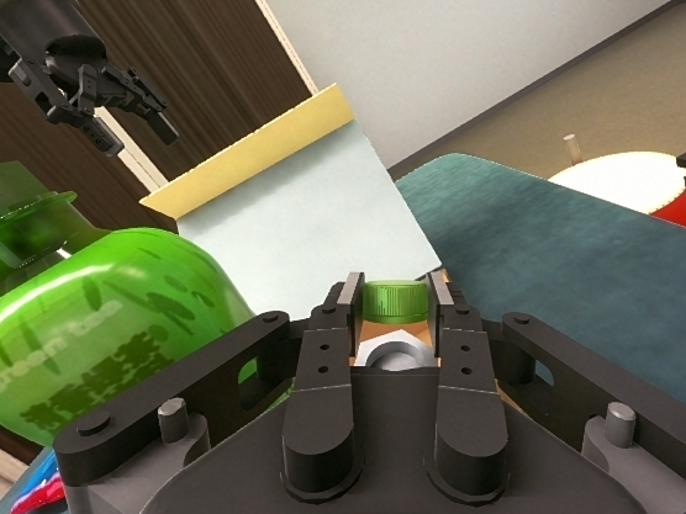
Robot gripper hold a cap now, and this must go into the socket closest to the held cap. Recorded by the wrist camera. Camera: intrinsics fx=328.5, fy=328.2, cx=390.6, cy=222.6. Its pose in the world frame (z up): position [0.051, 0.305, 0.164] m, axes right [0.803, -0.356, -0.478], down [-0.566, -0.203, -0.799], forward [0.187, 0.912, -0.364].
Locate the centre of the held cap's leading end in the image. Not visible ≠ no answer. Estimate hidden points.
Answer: (395,317)
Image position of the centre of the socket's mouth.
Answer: (395,366)
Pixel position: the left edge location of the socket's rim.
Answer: (365,366)
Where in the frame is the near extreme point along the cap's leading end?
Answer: (395,324)
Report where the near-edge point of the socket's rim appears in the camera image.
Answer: (396,395)
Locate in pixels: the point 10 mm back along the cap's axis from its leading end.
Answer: (395,295)
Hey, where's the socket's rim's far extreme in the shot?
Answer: (395,340)
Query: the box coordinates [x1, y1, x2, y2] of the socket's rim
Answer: [365, 341, 426, 395]
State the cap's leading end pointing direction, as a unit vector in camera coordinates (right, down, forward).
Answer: [0.00, 1.00, -0.09]
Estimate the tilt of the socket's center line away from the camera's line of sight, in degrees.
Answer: 36
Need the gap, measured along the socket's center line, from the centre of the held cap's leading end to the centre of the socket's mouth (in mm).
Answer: 32.0
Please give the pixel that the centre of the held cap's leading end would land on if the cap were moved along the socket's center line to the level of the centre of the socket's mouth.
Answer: (396,362)
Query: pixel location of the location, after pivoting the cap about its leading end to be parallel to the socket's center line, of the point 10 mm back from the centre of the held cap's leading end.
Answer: (394,300)
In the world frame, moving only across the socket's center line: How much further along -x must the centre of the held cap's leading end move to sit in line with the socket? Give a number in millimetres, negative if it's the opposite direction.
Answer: 1.0
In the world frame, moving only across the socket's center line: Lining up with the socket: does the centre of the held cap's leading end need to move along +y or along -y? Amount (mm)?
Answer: 1.7 mm -y
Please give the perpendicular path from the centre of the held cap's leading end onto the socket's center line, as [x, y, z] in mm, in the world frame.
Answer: [-1.0, -1.7, -0.1]
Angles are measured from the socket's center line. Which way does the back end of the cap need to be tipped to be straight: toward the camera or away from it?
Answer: The back end needs to be tipped toward the camera.
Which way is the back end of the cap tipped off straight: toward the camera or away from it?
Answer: The back end is tipped away from the camera.
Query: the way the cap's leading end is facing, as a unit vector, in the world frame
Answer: [-0.58, -0.28, -0.77]
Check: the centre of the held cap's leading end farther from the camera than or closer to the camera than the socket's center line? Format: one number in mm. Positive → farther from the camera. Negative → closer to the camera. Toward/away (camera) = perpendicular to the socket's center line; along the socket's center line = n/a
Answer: 1.9
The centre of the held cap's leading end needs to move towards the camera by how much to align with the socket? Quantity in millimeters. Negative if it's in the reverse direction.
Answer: 1.9
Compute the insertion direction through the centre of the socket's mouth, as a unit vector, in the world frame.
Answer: [-0.38, 0.27, -0.88]
